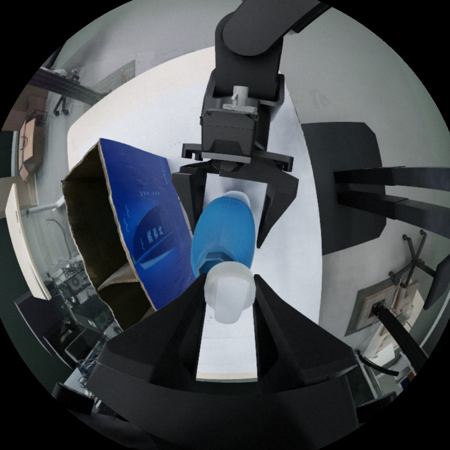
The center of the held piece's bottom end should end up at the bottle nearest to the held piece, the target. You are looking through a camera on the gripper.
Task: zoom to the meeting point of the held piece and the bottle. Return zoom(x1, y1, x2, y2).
zoom(160, 200, 290, 330)
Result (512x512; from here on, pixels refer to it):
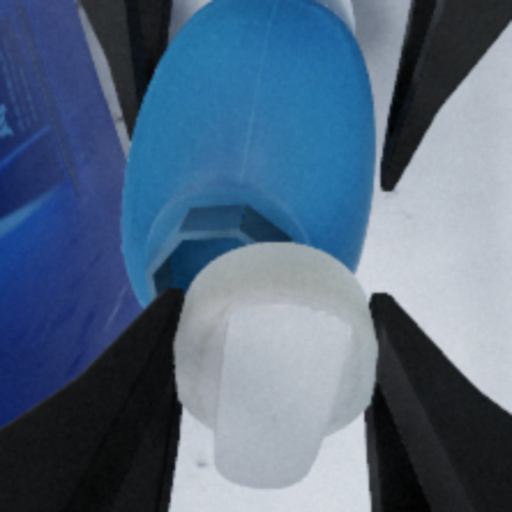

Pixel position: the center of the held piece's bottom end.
(275, 321)

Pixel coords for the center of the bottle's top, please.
(219, 295)

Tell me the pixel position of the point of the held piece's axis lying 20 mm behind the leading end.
(274, 402)

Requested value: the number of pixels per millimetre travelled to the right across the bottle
5.9

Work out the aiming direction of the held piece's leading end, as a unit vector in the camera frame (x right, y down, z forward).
[0.03, -0.30, 0.95]

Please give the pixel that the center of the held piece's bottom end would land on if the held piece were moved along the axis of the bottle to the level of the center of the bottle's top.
(276, 314)

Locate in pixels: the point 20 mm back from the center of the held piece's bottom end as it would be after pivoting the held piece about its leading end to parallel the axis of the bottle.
(263, 395)

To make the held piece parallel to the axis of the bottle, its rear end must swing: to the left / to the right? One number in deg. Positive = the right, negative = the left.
-5

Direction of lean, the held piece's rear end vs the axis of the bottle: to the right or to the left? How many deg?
Right, 5°

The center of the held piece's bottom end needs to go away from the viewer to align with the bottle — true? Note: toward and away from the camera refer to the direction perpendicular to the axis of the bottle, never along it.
No

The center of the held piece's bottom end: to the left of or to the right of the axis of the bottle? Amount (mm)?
Right, 10.3 mm

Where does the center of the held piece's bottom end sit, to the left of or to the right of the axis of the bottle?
Right

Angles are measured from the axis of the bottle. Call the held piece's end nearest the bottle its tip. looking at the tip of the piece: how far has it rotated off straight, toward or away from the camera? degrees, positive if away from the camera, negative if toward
-3°
